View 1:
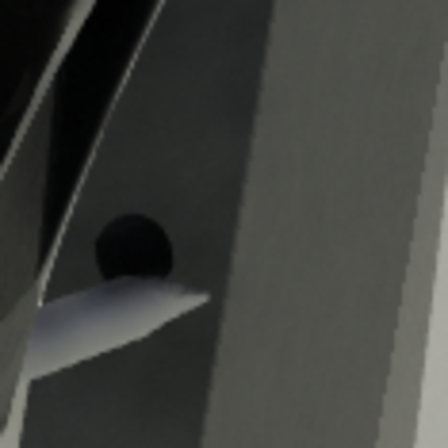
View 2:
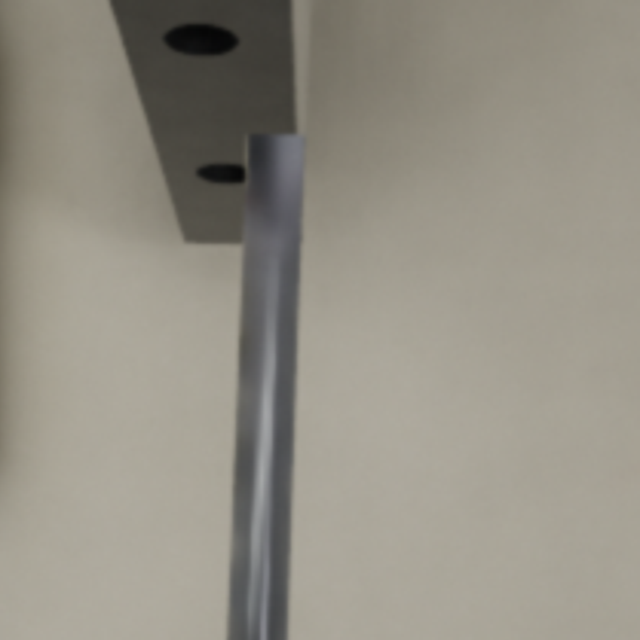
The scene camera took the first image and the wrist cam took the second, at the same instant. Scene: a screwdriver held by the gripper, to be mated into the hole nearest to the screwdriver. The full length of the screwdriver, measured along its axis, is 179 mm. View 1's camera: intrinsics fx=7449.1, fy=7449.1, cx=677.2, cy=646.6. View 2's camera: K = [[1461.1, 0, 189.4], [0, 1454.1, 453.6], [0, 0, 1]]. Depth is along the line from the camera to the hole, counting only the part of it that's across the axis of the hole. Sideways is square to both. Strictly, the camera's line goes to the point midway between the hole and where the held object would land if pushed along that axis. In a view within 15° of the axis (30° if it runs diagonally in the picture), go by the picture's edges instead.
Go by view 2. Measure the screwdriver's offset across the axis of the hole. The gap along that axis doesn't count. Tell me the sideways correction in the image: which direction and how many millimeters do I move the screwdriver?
Left, 7 mm
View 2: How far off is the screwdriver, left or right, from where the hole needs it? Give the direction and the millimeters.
7 mm right
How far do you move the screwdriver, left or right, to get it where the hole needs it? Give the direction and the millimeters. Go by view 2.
7 mm left
